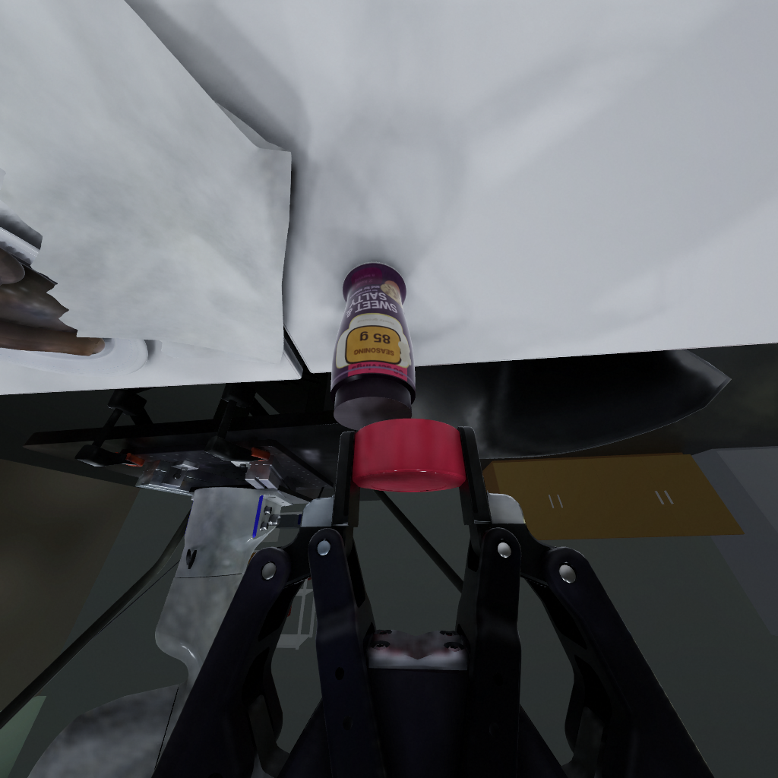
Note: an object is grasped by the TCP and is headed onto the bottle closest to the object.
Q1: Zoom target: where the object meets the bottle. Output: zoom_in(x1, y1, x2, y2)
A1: zoom_in(290, 280, 550, 540)
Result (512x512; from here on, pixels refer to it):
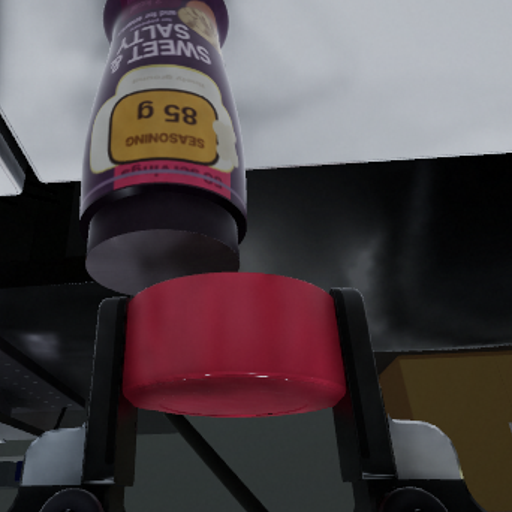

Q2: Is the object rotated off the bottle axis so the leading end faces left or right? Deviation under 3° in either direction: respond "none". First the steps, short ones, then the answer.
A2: Leading end at (230, 312)
20 mm back along its center line: (232, 400)
If it were straight, that would be at (235, 399)
The difference has a component of 2.9 px left
At about 4.54 px/mm, that's 2.9 / 4.54 = 0.6 mm
Its rear end leans asin(0.6 / 20) = 2° that way, so its leading end points right
So: none

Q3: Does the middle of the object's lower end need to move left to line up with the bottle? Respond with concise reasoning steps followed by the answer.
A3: Leading end at (230, 312), bottle at (163, 268)
Gap along the axis ≈ 16.5 mm
Pushed straight on, it lands at (226, 252)
Its miss has a component of 63.3 px right
Scale that way ≈ 3.74 px/mm
Offset = 63.3 / 3.74 = 16.9 mm
So: yes

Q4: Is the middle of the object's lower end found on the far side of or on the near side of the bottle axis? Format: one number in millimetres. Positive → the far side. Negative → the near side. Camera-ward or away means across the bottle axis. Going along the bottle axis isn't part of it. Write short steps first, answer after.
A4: Leading end at (230, 312), bottle at (163, 268)
Gap along the axis ≈ 16.5 mm
Pushed straight on, it lands at (226, 252)
Its miss has a component of 14.6 px to the near side
Scale that way ≈ 1.7 px/mm
Offset = 14.6 / 1.7 = 8.6 mm
So: -8.6

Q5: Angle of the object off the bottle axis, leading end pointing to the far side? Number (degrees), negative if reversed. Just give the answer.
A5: -2
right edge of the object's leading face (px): (333, 313)
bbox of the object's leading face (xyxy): [127, 271, 335, 341]
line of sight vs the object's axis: 71°
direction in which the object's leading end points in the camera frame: [0.01, -0.86, 0.51]
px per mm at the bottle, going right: 3.6
